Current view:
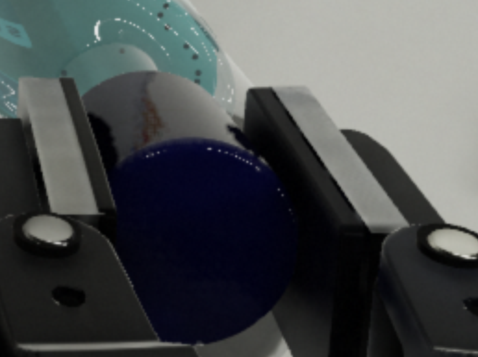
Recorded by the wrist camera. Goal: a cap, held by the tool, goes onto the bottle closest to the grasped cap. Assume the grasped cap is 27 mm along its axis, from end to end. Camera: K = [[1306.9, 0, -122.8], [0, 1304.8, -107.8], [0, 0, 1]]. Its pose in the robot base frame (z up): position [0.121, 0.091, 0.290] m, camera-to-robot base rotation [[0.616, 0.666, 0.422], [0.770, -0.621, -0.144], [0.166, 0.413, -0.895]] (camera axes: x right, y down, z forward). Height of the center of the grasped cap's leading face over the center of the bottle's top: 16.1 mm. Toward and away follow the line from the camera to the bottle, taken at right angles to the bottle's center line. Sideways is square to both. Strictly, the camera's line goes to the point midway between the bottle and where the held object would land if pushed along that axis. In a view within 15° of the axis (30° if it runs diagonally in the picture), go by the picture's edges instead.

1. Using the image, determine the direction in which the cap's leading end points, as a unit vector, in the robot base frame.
[0.31, -0.03, -0.95]
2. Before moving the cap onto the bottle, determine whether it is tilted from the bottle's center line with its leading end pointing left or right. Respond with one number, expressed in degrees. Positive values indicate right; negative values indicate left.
1
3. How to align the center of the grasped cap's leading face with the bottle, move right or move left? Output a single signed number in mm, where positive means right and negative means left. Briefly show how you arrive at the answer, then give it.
Leading end at [144, 158], bottle at [107, 90]
Gap along the axis ≈ 16.1 mm
Pushed straight on, it lands at [104, 90]
Its miss has a component of 2.3 px left
Scale that way ≈ 7.13 px/mm
Offset = 2.3 / 7.13 = 0.3 mm
Answer: 0.3
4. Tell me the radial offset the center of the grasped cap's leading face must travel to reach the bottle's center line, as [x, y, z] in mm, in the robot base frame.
[0.4, 0.3, 0.0]
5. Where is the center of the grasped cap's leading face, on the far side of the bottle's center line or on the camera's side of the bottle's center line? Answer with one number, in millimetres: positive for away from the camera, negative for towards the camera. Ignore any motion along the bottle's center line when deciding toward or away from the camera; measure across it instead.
-0.3
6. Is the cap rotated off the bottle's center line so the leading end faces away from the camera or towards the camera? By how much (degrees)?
18 deg away
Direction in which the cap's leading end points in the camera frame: [0.01, -0.17, 0.99]
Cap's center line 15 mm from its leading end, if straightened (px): [188, 232]
